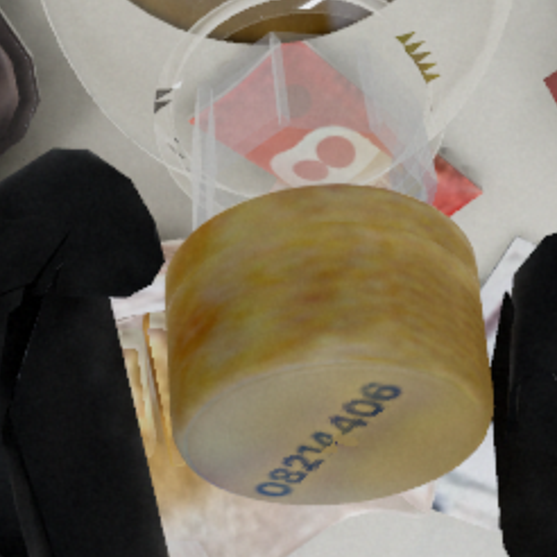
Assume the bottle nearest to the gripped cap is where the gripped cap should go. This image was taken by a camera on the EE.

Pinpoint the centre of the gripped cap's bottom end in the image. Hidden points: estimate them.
(320, 281)
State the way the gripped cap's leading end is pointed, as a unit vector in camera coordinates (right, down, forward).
[-0.06, -0.87, 0.48]
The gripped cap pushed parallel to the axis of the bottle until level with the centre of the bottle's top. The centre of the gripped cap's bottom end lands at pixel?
(315, 240)
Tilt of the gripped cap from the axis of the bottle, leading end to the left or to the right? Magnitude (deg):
1° right
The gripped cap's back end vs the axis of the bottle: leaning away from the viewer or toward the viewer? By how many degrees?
13° away
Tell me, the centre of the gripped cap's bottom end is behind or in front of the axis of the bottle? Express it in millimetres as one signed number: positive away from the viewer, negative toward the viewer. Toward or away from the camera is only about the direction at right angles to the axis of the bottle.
3.1
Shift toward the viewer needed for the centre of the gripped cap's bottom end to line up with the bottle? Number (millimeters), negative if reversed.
3.1
